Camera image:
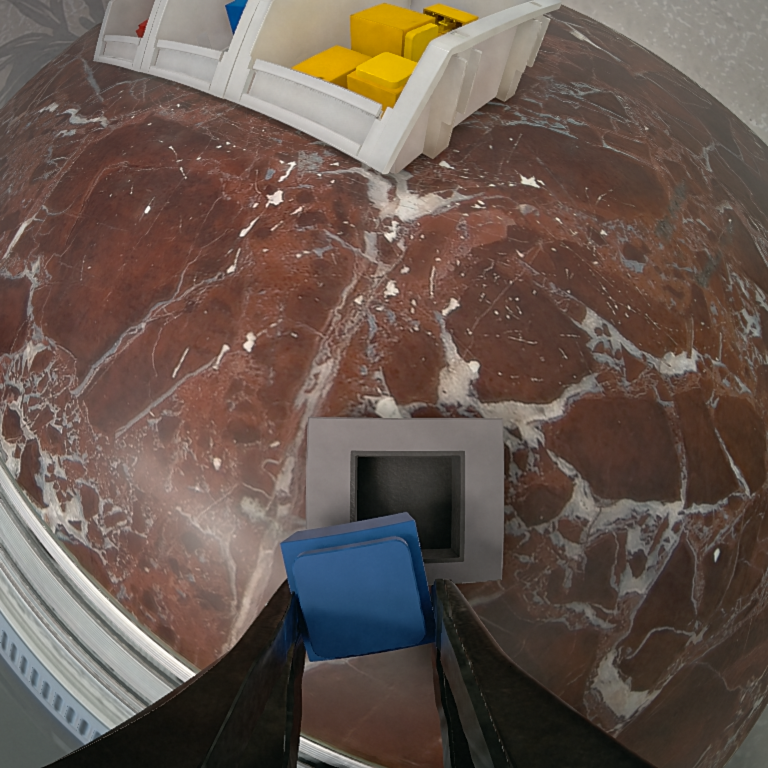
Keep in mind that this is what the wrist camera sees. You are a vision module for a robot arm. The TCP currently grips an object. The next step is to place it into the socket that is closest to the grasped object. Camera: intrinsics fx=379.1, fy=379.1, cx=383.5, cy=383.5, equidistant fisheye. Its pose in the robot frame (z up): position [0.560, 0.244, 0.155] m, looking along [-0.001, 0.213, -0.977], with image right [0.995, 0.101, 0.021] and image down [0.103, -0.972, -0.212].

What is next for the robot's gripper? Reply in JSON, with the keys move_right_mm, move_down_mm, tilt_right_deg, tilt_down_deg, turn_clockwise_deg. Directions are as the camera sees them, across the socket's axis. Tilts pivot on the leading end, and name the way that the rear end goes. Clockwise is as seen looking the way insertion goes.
{"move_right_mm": 13.9, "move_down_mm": -18.3, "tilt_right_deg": 0, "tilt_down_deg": 1, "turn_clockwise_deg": 12}
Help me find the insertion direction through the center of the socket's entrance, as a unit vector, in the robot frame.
[0.00, 0.00, -1.00]
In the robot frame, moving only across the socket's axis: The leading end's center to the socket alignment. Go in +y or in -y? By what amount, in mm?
+y, 19.6 mm
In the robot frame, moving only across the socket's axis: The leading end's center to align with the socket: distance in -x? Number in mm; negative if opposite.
-12.0
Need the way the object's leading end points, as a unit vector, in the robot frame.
[0.00, -0.03, -1.00]
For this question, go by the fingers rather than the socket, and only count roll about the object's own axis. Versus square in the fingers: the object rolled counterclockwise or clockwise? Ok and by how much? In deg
Counterclockwise, 12 deg
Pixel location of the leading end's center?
[362, 576]
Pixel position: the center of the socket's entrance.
[408, 508]
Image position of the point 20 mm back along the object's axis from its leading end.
[359, 597]
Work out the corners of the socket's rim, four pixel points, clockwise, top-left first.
[355, 455], [460, 455], [459, 557], [354, 559]
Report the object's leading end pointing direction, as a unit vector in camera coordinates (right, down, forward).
[-0.03, 0.24, 0.97]
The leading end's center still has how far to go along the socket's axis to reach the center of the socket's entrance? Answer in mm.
Hard to tell from nearly end-on: roughly 4 to 17 mm. A side view would settle it.
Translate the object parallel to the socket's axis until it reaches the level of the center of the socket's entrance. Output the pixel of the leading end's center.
[363, 564]
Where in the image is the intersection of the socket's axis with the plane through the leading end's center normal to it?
[412, 513]
